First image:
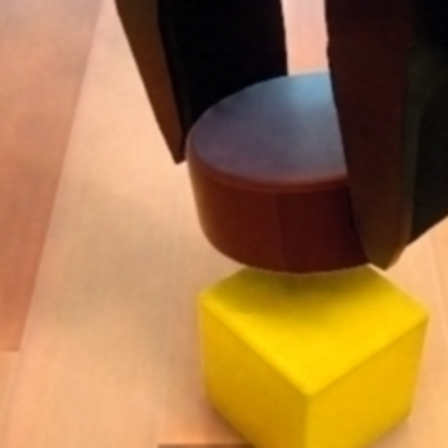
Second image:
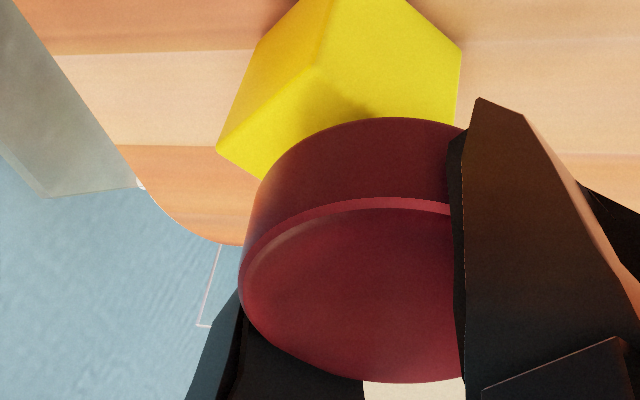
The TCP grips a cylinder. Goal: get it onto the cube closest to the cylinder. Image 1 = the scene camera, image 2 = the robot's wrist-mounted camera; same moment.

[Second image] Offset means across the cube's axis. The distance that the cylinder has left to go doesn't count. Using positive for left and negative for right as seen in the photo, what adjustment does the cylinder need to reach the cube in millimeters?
+12.4 mm
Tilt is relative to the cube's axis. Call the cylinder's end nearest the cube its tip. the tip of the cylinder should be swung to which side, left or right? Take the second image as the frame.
right
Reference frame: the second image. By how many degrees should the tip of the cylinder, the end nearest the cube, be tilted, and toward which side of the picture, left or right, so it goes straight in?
6° to the right
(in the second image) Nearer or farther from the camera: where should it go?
farther
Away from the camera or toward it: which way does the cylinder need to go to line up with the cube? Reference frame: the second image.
away
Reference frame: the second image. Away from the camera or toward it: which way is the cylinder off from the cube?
toward
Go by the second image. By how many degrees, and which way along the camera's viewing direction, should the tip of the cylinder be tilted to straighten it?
10° toward the camera
